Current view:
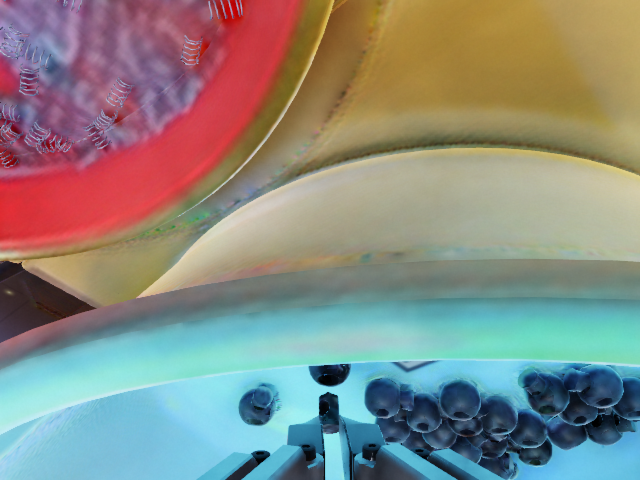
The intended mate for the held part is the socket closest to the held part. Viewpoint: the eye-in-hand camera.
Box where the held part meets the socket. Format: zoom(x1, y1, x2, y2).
zoom(280, 350, 380, 450)
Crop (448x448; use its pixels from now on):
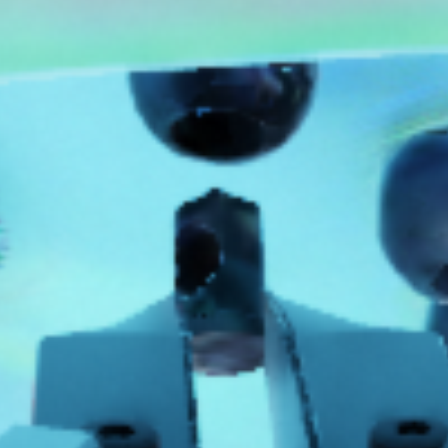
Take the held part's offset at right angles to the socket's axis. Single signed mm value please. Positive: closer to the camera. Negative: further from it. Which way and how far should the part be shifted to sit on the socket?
5.2
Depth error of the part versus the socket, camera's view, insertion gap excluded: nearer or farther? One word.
farther
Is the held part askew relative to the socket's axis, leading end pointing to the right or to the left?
left
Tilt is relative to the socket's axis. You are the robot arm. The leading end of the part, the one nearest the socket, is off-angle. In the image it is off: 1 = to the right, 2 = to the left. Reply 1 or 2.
2
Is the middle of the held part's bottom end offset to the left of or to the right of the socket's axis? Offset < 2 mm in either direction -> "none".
none
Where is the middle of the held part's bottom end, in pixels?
[216, 194]
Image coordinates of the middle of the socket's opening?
[218, 134]
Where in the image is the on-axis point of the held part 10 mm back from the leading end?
[220, 296]
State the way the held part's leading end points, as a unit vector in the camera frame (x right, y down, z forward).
[-0.02, -0.73, 0.68]
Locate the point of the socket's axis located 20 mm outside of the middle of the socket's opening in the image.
[205, 344]
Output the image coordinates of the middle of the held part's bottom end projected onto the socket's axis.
[216, 166]
